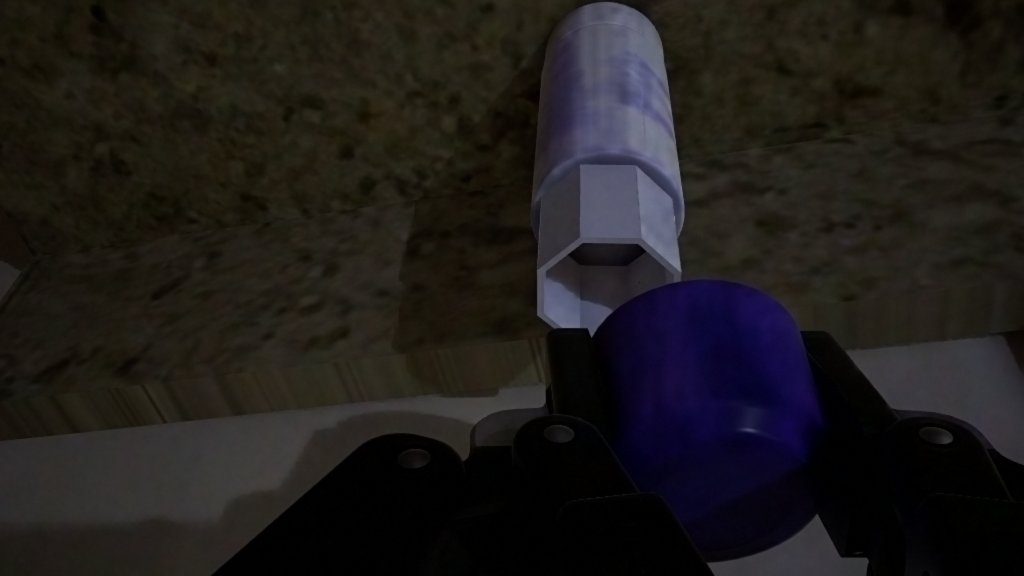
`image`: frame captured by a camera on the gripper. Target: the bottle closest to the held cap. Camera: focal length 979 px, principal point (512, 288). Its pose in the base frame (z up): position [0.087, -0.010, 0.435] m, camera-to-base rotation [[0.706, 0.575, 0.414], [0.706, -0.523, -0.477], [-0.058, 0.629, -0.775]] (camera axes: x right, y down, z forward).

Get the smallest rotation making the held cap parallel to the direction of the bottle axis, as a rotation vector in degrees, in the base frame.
[1, -5, 0]
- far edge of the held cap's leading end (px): (692, 421)
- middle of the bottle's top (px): (608, 294)
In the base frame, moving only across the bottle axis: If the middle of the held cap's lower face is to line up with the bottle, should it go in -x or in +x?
+x
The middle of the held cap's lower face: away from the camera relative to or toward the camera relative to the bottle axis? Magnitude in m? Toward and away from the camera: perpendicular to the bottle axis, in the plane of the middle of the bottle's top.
toward, 0.013 m
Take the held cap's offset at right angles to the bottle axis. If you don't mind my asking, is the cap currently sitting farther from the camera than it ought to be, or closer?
closer
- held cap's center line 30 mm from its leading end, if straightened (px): (707, 493)
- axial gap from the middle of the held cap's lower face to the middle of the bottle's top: 0.034 m
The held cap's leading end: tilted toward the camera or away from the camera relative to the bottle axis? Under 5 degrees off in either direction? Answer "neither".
neither
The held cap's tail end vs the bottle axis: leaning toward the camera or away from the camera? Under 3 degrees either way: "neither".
away
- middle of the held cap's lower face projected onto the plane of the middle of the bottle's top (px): (676, 236)
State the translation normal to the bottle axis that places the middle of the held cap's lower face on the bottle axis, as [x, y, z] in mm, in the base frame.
[2.2, -19.5, 0.0]
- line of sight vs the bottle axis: 39 degrees
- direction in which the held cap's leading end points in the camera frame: [-0.01, -0.67, 0.74]
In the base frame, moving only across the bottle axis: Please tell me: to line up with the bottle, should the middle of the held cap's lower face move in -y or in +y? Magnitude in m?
-y, 0.019 m
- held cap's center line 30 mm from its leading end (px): (720, 501)
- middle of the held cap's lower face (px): (690, 353)
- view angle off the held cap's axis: 47 degrees
